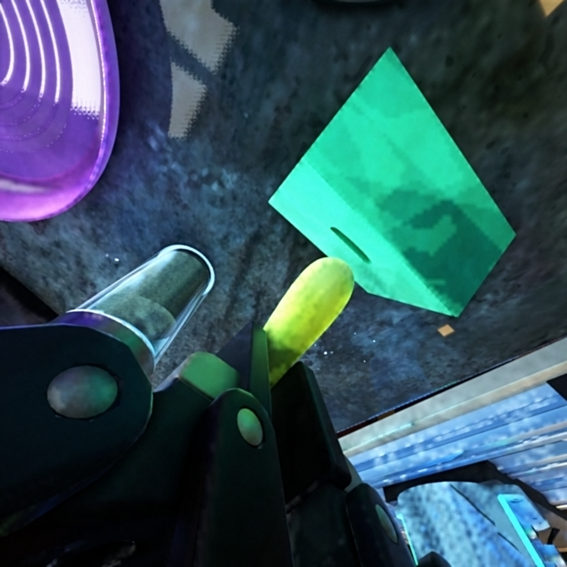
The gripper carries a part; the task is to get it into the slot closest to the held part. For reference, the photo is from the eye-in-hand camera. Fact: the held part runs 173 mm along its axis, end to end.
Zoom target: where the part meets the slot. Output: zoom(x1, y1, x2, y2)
zoom(200, 200, 400, 400)
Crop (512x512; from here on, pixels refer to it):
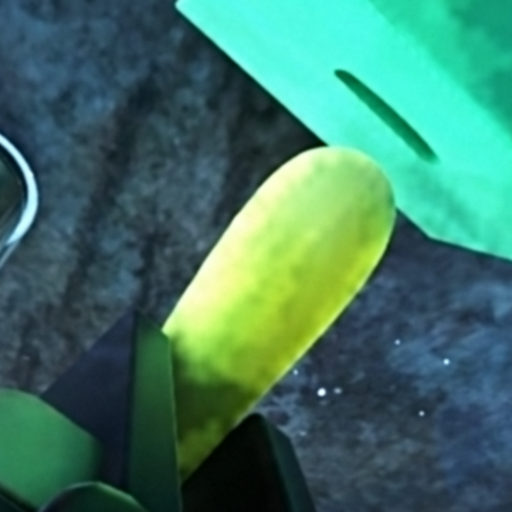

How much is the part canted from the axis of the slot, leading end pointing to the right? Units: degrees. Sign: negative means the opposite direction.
0

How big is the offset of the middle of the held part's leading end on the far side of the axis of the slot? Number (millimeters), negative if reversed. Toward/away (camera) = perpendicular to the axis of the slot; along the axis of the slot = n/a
0

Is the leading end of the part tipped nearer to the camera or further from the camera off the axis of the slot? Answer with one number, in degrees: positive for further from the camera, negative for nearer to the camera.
6

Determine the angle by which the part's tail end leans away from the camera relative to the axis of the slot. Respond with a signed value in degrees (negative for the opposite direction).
-6

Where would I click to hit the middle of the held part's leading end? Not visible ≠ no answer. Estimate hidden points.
[371, 163]

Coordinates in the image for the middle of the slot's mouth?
[391, 118]

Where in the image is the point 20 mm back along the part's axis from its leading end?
[294, 267]

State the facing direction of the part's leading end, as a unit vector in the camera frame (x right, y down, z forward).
[0.61, -0.78, 0.15]

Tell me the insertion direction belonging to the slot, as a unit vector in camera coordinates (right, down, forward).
[0.61, -0.79, 0.05]

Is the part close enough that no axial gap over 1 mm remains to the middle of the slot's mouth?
No

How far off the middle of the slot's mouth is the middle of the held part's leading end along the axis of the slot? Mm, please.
7 mm

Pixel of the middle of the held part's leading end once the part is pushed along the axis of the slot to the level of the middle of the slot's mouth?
[400, 124]

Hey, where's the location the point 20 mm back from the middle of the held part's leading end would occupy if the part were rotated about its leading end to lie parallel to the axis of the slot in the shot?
[292, 268]
